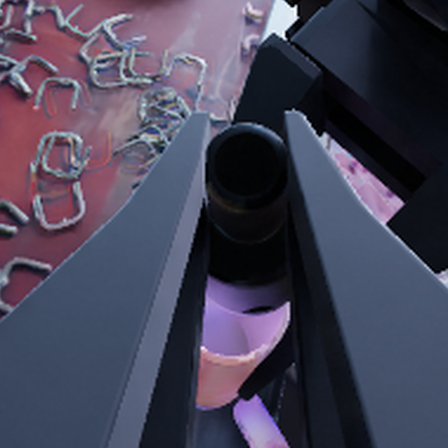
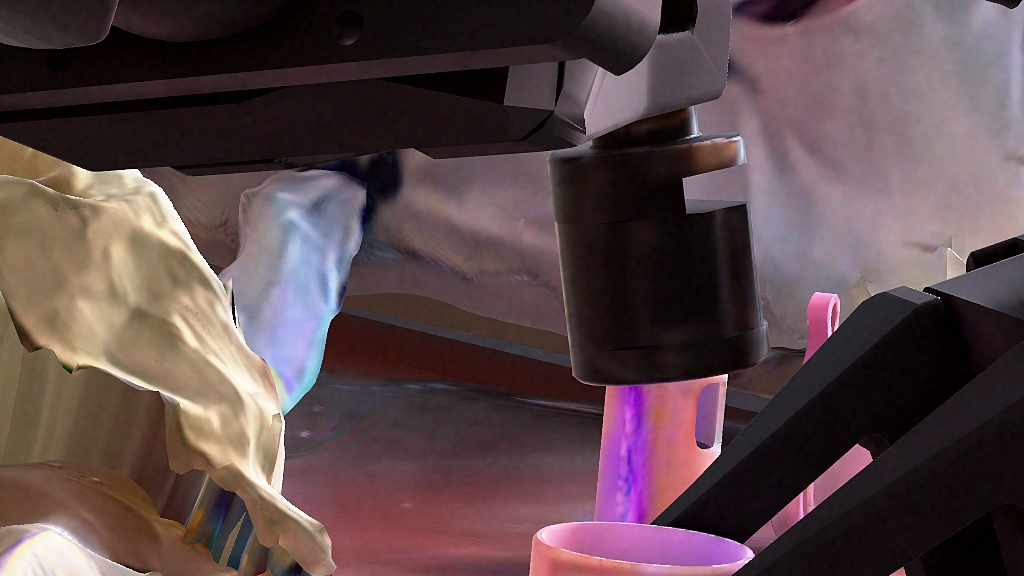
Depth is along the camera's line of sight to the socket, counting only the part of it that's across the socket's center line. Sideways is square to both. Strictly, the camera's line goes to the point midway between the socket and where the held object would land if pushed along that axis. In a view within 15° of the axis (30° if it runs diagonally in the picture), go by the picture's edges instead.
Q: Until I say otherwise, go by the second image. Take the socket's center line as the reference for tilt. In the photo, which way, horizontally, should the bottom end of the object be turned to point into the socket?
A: Left
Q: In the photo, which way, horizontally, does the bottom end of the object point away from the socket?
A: Right
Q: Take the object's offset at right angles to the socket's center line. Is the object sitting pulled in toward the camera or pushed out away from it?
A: Pushed out away from the camera, 1.4 mm.
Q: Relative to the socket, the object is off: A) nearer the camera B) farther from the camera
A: B
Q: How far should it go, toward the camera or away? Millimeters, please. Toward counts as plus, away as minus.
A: +1.4 mm
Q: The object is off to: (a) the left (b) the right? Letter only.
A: b
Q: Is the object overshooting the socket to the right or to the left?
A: right
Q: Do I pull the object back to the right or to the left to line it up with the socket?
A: left
